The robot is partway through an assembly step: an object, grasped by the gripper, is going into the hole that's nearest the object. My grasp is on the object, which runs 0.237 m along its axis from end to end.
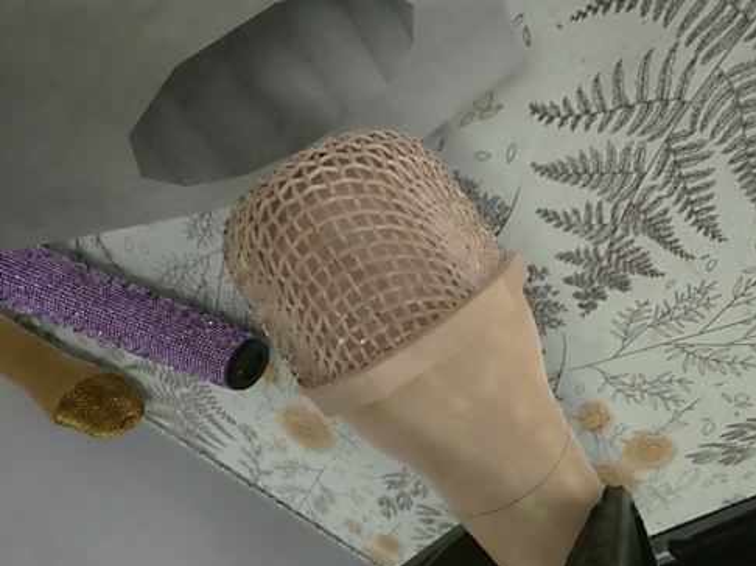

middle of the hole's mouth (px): (289, 103)
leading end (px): (299, 161)
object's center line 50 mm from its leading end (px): (454, 385)
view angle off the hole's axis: 72°
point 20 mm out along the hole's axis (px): (361, 211)
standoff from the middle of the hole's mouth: 0.0090 m
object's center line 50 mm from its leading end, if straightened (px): (455, 385)
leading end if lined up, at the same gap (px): (324, 155)
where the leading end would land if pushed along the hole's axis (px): (261, 107)
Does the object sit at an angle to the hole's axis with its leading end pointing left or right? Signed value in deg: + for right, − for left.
0
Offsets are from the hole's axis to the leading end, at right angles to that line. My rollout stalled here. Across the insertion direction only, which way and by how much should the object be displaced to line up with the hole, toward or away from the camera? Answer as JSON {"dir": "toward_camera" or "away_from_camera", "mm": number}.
{"dir": "away_from_camera", "mm": 4.4}
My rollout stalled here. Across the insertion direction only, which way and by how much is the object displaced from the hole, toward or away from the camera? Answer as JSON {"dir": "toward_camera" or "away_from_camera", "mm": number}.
{"dir": "toward_camera", "mm": 4.4}
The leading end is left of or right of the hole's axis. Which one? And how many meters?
left, 0.0042 m
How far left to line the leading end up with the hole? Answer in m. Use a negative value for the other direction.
-0.0042
